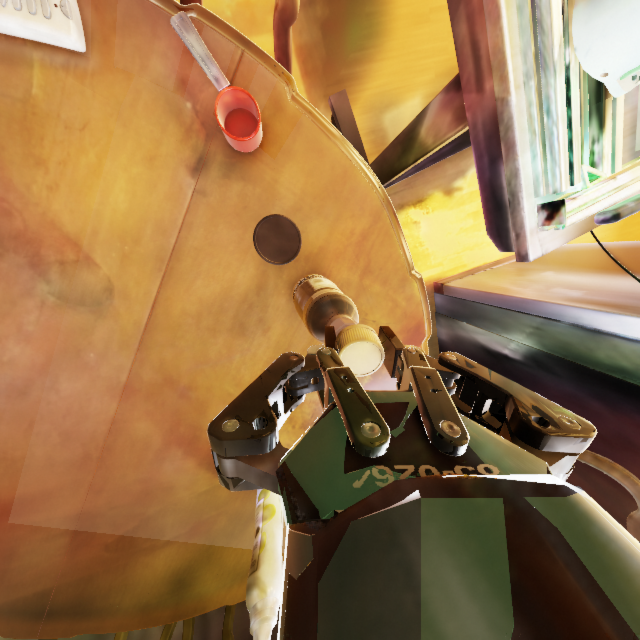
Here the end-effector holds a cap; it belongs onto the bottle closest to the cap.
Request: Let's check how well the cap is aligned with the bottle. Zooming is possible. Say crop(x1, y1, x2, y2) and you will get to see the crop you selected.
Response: crop(300, 290, 400, 390)
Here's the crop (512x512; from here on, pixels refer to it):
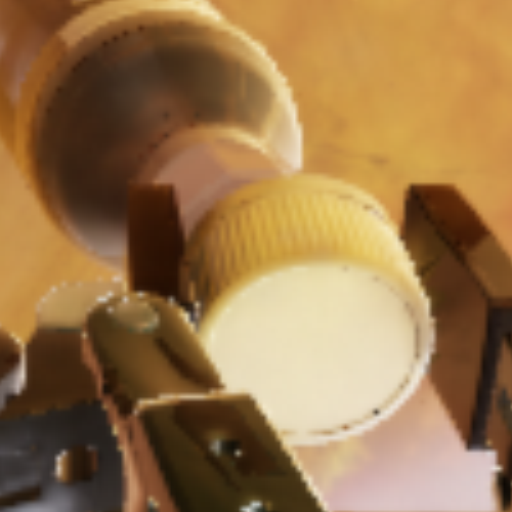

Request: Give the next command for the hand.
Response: Tilt the cap's tail end 9.0° right and 11.9° toward the top of the picture, pivoting on its leading end. Move the cap 4 mm left and 1 mm toward the top of the picture. Then push it straight on.
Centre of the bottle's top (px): (252,251)
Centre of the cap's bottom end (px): (289,272)
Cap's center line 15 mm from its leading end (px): (307,335)
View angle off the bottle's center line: 27.4°
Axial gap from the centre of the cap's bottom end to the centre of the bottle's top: 7 mm
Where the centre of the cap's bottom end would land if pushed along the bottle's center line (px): (273,255)
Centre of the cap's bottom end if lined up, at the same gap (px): (266,268)
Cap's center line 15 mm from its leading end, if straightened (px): (326,314)
